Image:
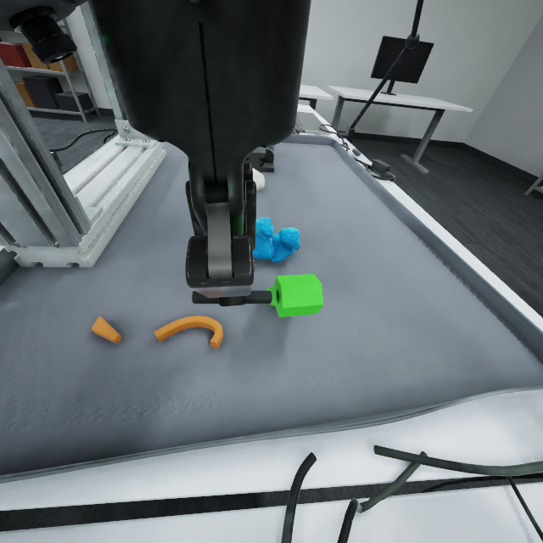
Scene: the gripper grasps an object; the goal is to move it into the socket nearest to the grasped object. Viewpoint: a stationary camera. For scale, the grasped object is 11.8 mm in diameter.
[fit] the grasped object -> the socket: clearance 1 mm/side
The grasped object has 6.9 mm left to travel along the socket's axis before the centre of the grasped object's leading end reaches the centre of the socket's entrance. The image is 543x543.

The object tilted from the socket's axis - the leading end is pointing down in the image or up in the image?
down
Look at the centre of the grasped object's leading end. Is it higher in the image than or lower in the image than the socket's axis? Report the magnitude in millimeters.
0.1 mm lower
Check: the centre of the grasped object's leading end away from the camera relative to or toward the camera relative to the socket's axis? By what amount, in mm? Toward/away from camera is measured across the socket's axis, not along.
Hard to tell from this view: somewhere between 16.0 mm toward and 3.0 mm away. I'd look again from closer, or from another side.
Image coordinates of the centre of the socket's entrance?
(277,296)
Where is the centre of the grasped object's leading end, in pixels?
(271,297)
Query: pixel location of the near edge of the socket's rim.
(279,296)
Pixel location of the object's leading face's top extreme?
(271,290)
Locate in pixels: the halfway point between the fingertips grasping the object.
(233,296)
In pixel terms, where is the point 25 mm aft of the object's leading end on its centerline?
(243,297)
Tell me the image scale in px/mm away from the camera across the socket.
0.2
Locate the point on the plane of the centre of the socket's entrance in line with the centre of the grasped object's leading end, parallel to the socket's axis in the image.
(278,296)
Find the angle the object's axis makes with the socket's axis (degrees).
4
